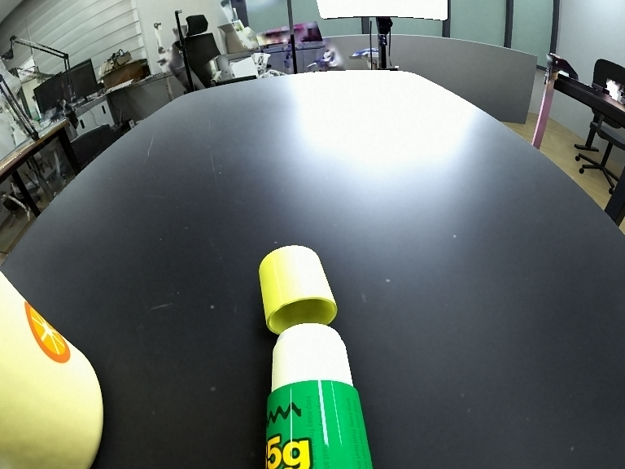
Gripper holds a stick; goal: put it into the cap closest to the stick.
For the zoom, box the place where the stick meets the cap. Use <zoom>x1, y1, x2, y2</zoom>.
<zoom>210, 179, 500, 469</zoom>
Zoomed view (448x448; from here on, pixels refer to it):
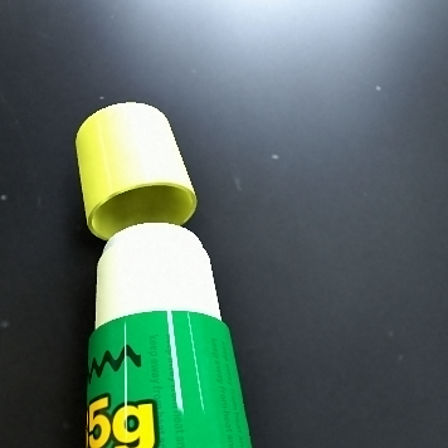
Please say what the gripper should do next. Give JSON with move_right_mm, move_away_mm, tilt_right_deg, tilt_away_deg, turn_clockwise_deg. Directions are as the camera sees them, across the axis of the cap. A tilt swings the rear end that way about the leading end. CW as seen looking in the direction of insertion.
{"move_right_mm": 0.1, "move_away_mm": 2.0, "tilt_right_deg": 8, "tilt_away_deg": 13, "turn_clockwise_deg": 0}
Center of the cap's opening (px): (143, 216)
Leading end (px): (152, 253)
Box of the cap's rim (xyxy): [92, 185, 191, 241]
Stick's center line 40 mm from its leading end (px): (165, 407)
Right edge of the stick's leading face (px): (202, 246)
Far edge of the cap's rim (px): (149, 238)
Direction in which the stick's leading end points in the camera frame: [-0.07, -0.48, 0.87]
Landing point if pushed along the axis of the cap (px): (141, 212)
